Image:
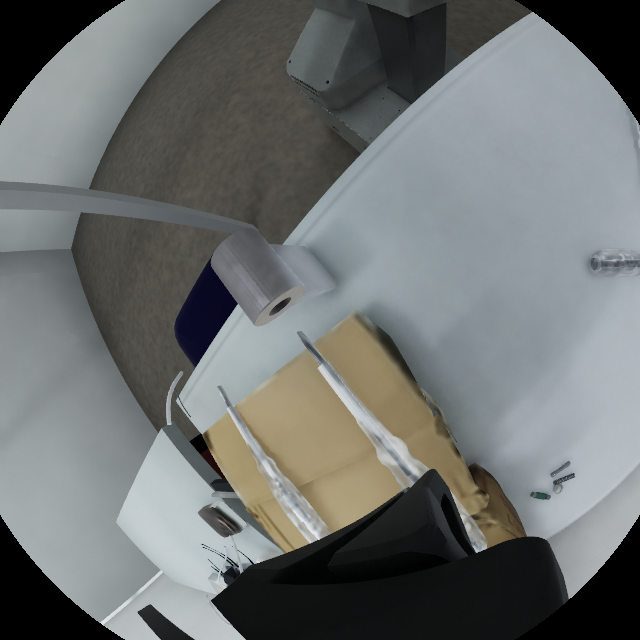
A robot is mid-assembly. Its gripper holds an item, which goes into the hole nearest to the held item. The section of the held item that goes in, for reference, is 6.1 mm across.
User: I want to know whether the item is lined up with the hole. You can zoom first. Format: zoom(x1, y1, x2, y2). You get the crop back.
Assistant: zoom(250, 280, 360, 390)
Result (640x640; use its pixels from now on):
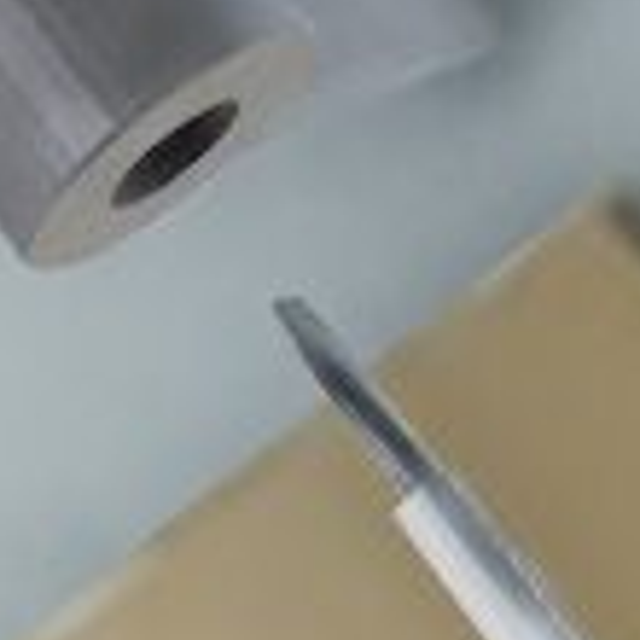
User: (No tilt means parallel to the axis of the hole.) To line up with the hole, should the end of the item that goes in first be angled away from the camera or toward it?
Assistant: toward
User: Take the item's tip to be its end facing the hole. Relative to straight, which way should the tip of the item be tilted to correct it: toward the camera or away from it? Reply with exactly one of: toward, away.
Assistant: toward
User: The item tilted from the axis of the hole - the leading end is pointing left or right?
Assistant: right
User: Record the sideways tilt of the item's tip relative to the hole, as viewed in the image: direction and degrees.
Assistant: Right, 2°
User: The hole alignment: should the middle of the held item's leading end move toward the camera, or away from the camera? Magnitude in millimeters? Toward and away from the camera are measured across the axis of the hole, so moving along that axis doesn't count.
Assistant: 0 mm
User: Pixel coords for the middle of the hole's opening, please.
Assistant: (175, 154)
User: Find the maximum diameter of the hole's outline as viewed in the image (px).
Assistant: 165
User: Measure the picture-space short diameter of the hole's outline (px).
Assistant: 40
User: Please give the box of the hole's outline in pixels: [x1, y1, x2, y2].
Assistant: [110, 99, 240, 208]
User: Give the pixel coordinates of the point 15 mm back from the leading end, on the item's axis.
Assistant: (411, 467)
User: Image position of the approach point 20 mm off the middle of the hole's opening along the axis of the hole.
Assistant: (348, 365)
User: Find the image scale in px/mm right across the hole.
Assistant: 13.6
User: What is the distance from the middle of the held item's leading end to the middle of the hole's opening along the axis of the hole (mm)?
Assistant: 14
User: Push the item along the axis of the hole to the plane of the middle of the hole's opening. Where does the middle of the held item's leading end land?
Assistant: (170, 158)
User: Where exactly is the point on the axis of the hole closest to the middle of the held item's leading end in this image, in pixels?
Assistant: (291, 297)
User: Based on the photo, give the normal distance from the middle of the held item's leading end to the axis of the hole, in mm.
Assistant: 1
